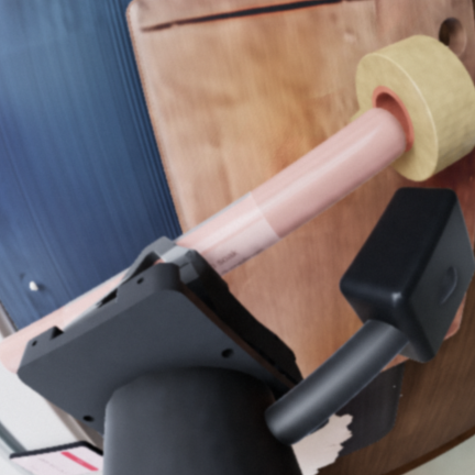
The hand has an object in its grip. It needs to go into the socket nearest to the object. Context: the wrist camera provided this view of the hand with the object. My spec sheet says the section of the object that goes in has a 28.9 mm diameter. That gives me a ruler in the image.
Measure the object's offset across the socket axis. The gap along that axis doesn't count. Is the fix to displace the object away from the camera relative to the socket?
Yes

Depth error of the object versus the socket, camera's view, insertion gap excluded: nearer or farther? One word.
nearer

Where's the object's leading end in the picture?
(396, 123)

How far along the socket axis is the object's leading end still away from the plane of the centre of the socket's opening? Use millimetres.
2.2 mm

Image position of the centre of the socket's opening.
(392, 119)

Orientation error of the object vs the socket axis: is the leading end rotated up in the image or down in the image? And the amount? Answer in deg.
up, 10°

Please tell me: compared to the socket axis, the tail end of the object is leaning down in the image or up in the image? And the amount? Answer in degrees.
down, 10°

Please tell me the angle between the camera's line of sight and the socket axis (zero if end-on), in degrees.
62°

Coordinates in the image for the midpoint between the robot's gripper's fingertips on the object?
(173, 263)

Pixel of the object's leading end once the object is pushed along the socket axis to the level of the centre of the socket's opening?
(399, 122)

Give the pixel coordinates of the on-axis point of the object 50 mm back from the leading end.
(319, 179)

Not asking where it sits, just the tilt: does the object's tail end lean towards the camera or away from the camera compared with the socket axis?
away

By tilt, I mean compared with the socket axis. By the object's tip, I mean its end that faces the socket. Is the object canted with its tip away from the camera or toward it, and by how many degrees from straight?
Tip toward the camera, 9°
